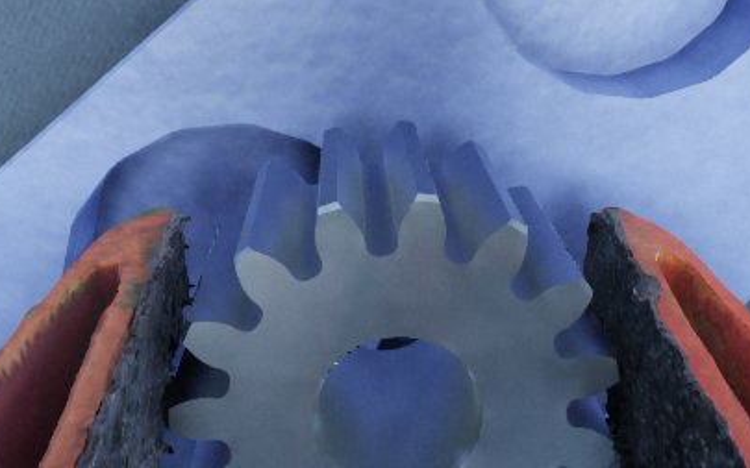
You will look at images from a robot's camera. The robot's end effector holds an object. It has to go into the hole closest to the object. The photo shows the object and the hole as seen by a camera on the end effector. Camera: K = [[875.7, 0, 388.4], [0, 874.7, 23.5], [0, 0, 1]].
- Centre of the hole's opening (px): (230, 283)
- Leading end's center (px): (384, 290)
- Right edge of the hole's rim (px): (395, 294)
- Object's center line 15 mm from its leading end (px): (391, 356)
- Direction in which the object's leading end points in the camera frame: [-0.05, -0.16, 0.99]
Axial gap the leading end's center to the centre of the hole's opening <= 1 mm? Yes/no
No
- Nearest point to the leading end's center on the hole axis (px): (218, 327)
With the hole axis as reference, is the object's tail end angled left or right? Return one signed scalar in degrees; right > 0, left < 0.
0
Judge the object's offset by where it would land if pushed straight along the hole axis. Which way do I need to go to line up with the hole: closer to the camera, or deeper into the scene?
Deeper into the scene.
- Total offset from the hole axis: 20.3 mm
